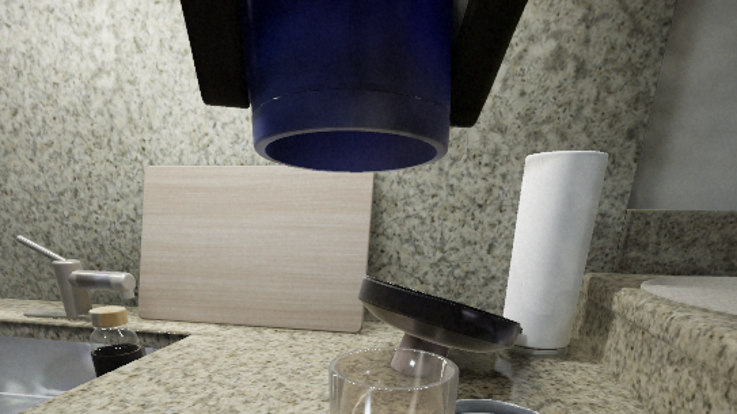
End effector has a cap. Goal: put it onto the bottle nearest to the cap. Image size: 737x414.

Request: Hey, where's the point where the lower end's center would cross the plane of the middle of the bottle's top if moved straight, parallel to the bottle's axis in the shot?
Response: (351, 365)
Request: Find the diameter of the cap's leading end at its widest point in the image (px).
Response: 195 px
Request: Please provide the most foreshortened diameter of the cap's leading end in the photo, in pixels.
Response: 47 px
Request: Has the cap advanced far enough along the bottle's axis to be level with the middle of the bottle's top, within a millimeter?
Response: no
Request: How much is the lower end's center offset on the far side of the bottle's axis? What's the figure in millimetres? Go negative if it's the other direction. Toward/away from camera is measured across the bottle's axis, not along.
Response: 0
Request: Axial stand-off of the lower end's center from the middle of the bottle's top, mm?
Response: 36 mm
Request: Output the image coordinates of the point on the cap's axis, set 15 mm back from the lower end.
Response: (351, 42)
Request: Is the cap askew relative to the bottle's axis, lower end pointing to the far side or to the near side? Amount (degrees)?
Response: near side, 5.3 degrees
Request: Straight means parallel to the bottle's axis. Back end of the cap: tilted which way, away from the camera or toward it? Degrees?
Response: Away from the camera, 5.3°
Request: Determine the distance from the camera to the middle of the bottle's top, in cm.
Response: 8.2 cm
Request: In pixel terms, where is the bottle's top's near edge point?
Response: (396, 392)
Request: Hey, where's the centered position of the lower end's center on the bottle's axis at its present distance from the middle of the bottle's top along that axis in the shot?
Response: (402, 156)
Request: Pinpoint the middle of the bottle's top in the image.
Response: (393, 366)
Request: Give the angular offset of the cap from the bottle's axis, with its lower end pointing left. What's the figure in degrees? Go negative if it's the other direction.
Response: -0.8
